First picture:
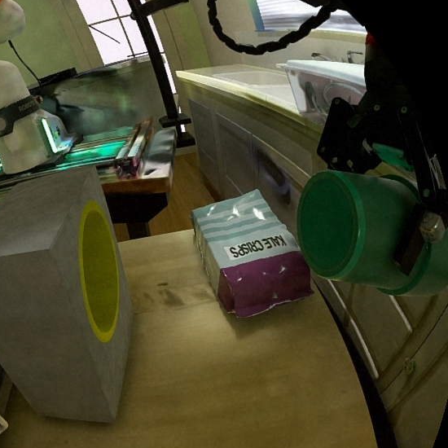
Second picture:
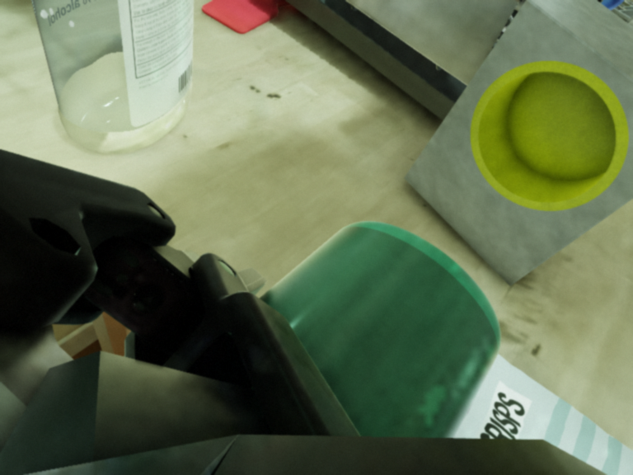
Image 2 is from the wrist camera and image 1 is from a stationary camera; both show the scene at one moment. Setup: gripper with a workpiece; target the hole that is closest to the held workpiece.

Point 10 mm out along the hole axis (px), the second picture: (531, 146)
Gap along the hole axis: 141.9 mm
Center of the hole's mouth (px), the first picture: (103, 271)

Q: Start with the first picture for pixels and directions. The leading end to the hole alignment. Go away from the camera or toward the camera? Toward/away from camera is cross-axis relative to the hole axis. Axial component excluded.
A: Toward

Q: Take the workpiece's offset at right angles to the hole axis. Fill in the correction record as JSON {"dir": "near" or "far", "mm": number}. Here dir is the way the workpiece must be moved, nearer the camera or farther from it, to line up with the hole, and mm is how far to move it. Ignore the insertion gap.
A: {"dir": "near", "mm": 13.7}
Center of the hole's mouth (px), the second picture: (539, 140)
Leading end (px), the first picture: (324, 224)
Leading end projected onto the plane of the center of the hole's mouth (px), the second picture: (579, 158)

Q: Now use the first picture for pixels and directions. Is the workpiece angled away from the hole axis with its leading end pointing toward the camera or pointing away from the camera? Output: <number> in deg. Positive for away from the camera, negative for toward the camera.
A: -15

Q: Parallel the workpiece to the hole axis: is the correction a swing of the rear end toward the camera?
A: Yes

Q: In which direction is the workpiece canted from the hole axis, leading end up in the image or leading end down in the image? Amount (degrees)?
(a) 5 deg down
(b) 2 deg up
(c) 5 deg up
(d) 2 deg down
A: c

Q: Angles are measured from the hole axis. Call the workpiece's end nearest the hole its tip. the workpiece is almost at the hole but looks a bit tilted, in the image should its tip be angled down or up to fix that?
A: its tip should be angled down.
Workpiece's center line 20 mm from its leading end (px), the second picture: (377, 334)
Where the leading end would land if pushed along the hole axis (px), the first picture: (105, 242)
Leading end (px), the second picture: (412, 291)
